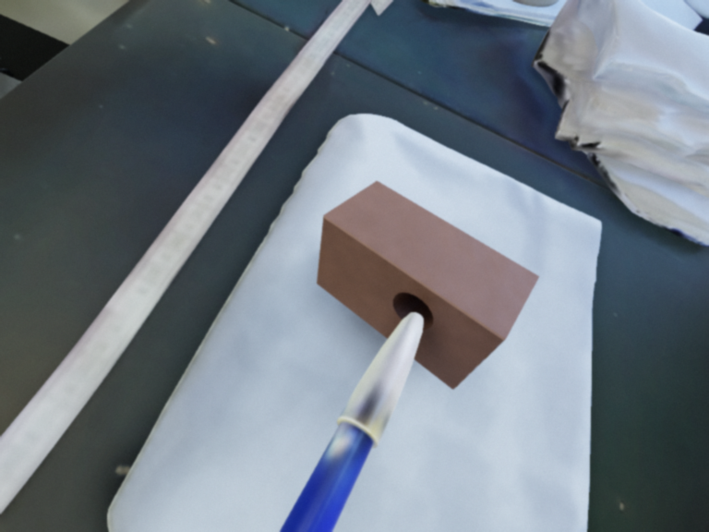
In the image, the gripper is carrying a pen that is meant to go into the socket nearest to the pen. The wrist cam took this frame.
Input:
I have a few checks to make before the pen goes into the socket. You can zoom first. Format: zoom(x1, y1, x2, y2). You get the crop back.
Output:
zoom(310, 250, 500, 440)
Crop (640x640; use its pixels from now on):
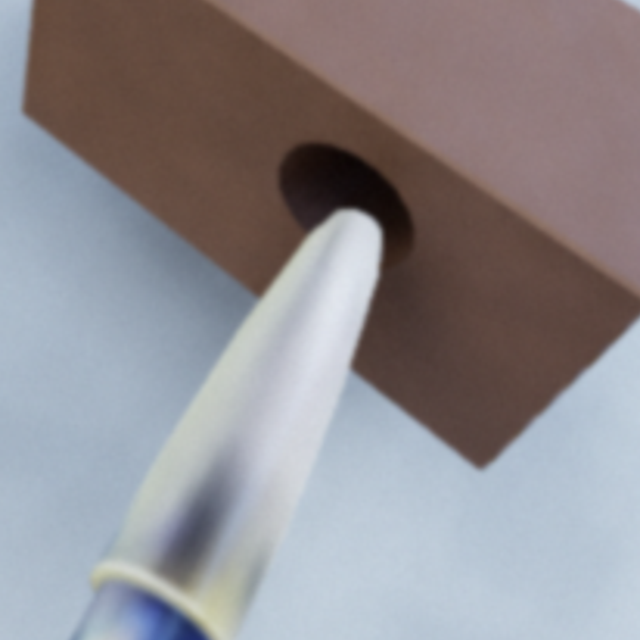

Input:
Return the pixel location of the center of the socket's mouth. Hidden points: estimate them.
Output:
[343, 207]

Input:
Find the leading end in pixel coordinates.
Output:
[358, 224]

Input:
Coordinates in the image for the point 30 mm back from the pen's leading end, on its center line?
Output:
[199, 535]

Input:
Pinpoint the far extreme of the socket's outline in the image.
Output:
[315, 241]

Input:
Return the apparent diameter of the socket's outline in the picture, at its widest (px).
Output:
160 px

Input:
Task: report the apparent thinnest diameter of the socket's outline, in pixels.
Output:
94 px

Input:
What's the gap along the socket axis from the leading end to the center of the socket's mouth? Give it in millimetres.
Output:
3.4 mm

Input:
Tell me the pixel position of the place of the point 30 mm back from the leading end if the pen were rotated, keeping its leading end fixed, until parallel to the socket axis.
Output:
[136, 493]

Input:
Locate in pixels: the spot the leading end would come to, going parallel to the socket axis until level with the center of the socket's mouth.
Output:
[379, 199]

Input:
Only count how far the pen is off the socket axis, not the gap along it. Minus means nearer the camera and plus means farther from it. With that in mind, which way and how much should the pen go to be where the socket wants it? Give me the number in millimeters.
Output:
+4.1 mm

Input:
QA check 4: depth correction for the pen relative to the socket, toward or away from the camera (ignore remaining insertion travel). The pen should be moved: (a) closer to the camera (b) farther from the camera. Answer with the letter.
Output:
b

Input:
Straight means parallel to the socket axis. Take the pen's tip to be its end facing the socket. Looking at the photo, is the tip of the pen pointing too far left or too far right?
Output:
It's pointing too far left.

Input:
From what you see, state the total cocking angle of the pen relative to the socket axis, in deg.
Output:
10°

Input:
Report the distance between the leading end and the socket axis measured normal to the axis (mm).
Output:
4.5 mm
